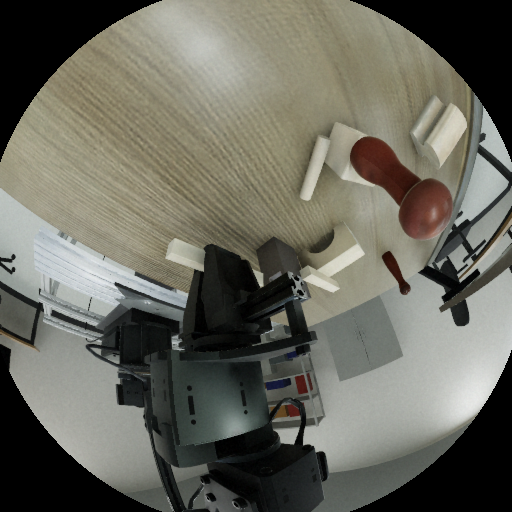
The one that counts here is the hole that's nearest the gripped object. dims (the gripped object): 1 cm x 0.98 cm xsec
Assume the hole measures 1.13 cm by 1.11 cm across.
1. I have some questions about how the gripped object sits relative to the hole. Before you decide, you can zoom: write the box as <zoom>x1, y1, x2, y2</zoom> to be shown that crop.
<zoom>220, 230, 320, 330</zoom>
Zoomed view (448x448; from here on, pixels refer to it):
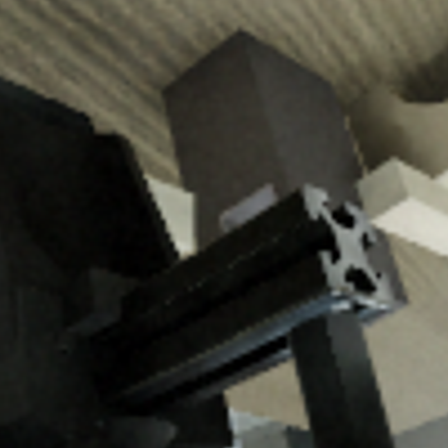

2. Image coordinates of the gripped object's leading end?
(173, 227)

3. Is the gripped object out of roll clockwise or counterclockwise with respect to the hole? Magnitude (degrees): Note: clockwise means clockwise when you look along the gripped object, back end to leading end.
Clockwise, 15°

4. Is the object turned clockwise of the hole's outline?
Yes.

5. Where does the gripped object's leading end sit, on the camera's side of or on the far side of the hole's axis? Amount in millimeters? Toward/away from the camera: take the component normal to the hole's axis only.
Far side, 2.9 mm

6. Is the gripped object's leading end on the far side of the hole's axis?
Yes

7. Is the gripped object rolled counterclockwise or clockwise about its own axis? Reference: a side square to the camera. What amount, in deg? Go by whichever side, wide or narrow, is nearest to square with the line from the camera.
Counterclockwise, 26°

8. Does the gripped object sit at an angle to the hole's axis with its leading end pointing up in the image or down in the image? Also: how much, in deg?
Can't tell exactly from this view: somewhere between 9° up and 20° down. I'd look again from closer, or from another side.

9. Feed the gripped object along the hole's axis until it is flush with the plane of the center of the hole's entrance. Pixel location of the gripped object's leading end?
(234, 247)

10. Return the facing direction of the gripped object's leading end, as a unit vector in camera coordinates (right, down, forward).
[0.71, 0.33, 0.62]

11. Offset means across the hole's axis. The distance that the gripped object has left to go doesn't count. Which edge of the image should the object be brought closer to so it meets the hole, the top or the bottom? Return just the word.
top

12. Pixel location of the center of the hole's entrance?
(252, 229)

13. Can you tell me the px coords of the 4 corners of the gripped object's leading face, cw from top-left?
(153, 206), (195, 192), (194, 249), (152, 261)

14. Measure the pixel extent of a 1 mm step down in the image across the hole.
5.6

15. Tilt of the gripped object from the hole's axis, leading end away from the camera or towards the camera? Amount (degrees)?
Unclear from this view: somewhere between 12° towards and 17° away. I'd look again from closer, or from another side.

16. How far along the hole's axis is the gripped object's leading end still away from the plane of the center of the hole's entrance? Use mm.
15.7 mm

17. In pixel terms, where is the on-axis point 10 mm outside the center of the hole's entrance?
(215, 216)
